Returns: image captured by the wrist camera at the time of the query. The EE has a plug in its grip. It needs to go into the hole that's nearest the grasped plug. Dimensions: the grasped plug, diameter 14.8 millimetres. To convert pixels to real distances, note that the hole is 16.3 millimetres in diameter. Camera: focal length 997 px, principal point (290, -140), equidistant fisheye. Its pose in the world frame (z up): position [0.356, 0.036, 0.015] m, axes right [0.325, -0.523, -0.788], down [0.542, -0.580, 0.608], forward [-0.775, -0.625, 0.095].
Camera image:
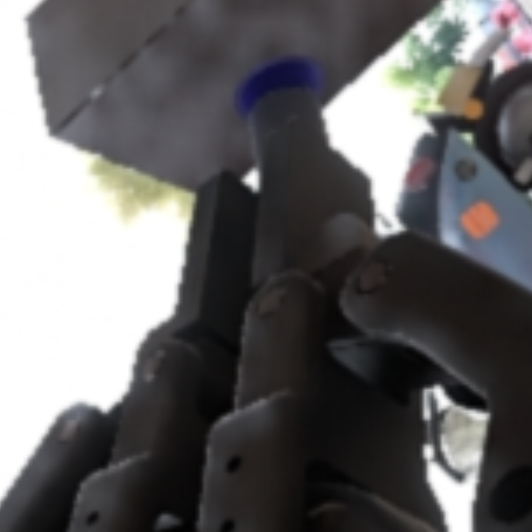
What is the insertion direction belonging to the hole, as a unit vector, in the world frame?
[-1.00, 0.00, 0.00]
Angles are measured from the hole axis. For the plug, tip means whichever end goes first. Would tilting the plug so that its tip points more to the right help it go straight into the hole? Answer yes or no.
no
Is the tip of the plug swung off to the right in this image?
Yes.
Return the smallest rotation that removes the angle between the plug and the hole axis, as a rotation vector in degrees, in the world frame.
[0, 9, -7]
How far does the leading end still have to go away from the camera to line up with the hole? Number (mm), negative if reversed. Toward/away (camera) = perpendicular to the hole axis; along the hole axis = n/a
-1.6
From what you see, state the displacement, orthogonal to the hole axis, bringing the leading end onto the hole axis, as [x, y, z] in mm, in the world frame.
[0.0, 1.4, -0.8]
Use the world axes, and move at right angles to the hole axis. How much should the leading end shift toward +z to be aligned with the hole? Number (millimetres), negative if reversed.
-0.8
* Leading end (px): (285, 105)
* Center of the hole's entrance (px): (280, 90)
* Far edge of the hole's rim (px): (290, 113)
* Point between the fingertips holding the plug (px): (287, 187)
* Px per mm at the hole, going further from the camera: 3.1
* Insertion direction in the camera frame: [-0.32, -0.54, 0.78]
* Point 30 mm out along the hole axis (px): (332, 204)
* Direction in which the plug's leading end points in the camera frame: [-0.13, -0.55, 0.82]
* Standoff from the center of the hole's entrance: 3.0 mm
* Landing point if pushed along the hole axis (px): (280, 95)
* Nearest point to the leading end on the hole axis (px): (284, 100)
